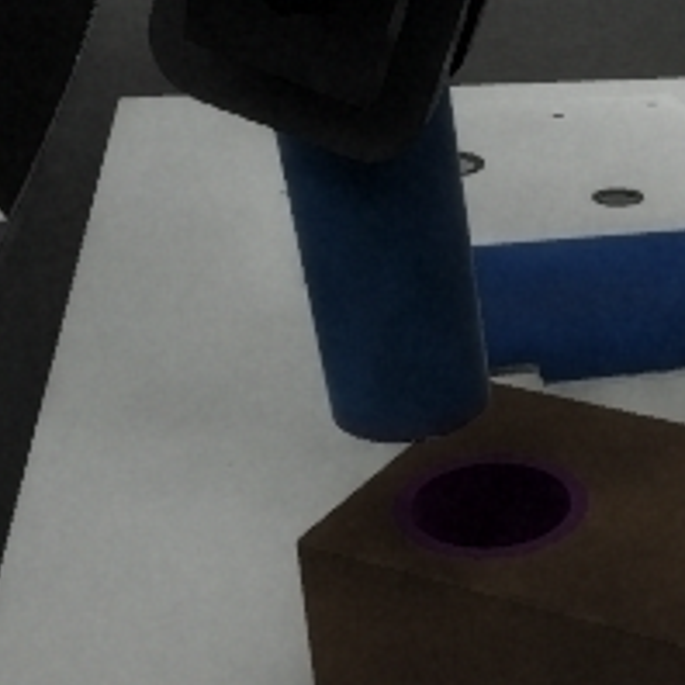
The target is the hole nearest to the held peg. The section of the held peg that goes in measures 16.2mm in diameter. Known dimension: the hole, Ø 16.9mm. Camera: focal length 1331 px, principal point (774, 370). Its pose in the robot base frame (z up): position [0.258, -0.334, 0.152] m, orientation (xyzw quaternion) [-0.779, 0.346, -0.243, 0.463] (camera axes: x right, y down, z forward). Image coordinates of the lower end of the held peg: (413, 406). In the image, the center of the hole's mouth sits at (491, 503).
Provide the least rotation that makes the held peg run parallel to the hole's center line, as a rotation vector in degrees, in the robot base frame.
[3, 3, 0]
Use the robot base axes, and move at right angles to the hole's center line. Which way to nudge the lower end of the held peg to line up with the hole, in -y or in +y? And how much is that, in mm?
-y, 5.5 mm
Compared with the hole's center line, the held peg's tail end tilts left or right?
left
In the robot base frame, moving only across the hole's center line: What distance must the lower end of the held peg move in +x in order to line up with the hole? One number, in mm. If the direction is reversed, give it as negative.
5.1
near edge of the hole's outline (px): (496, 548)
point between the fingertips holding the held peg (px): (340, 3)
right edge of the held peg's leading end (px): (492, 396)
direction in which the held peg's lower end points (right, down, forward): [0.01, 0.88, 0.47]
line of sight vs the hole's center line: 57.3°
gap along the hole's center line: 11.7 mm
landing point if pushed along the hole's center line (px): (420, 502)
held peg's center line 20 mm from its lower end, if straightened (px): (399, 223)
